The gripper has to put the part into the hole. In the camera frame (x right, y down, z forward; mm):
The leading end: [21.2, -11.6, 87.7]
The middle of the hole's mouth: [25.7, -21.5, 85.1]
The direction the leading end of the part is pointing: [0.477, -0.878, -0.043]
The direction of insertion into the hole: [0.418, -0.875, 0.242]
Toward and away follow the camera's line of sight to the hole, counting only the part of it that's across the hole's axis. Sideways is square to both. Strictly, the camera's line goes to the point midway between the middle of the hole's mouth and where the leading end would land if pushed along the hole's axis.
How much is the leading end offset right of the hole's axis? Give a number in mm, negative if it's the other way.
-0.7

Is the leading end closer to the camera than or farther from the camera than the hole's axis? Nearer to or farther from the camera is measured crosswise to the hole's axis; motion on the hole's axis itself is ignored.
farther

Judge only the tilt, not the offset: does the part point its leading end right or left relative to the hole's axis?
right

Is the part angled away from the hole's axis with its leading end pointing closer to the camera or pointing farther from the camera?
closer
